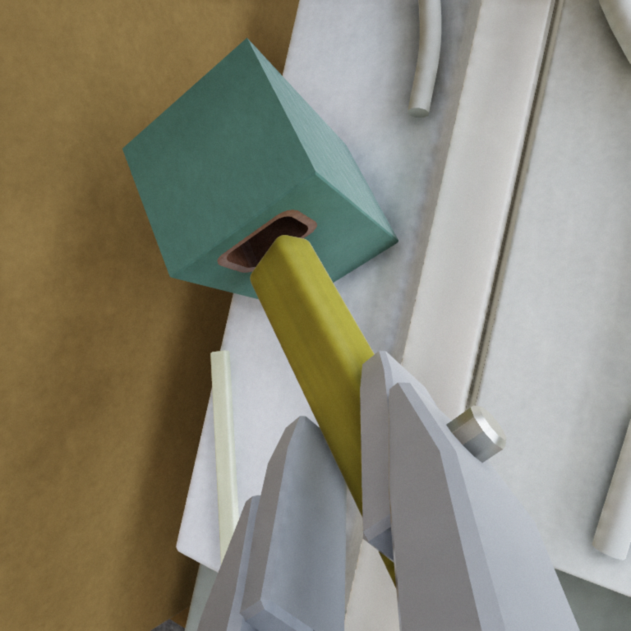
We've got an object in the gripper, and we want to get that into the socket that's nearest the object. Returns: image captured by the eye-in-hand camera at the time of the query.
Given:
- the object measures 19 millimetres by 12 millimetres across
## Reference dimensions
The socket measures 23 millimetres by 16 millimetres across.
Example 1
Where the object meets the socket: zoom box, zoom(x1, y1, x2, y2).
zoom(170, 200, 460, 490)
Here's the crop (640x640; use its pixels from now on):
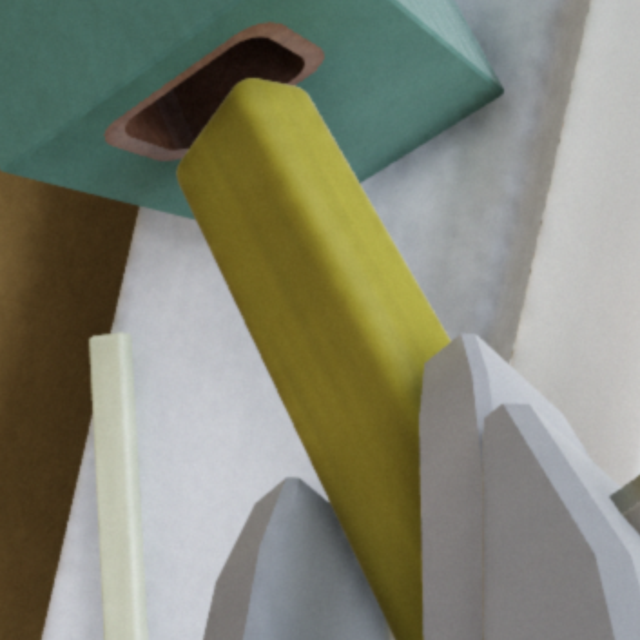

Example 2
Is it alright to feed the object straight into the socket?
Not yet. Tilt the object's back end 3° to the left and 11° away from the viewer, pivoting on its leading end. Turn it 19° clockwise, as seen from its back end. Then guide it straight in.

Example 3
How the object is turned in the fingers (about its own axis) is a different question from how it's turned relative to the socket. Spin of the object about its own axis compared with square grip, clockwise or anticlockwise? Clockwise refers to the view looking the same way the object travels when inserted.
anticlockwise

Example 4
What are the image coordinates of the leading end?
(235, 124)

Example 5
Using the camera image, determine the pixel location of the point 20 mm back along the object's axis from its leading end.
(298, 245)

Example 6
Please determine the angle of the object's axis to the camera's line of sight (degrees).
54

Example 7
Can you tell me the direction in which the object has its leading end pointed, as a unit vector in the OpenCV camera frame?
[-0.41, -0.78, 0.48]

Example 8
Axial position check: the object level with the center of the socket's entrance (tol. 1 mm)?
no

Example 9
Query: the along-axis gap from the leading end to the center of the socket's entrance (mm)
4.8

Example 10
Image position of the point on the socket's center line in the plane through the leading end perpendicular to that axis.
(230, 127)

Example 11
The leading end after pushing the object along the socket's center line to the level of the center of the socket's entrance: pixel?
(221, 94)

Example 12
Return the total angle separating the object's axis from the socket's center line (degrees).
11

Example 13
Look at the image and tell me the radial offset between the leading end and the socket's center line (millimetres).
0.8
